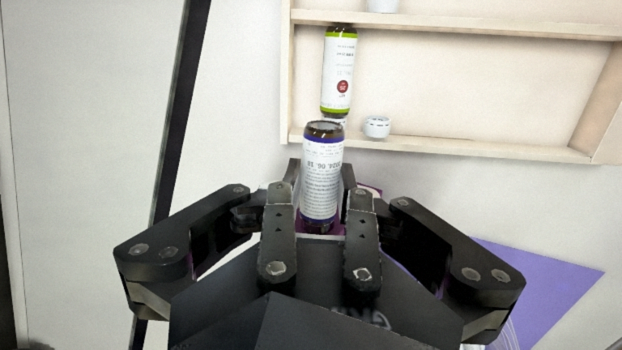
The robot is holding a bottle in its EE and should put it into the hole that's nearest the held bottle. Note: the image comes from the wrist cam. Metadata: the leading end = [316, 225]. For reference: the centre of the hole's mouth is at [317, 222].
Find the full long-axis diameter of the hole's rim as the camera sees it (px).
35 px
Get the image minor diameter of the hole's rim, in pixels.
20 px
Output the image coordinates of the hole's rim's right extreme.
[334, 224]
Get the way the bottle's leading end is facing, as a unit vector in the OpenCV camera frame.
[-0.06, 0.90, 0.44]
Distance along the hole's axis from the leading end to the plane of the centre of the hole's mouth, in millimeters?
3.7 mm
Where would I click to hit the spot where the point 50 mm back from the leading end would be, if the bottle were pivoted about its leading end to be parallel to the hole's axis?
[320, 157]
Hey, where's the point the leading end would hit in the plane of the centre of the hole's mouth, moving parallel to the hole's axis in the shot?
[316, 230]
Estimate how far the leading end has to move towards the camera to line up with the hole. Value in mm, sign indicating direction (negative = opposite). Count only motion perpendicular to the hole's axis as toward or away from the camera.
-8.9
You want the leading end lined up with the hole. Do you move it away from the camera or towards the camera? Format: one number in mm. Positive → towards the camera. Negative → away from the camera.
-8.9
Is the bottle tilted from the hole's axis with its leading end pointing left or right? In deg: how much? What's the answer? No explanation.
Left, 0.9°
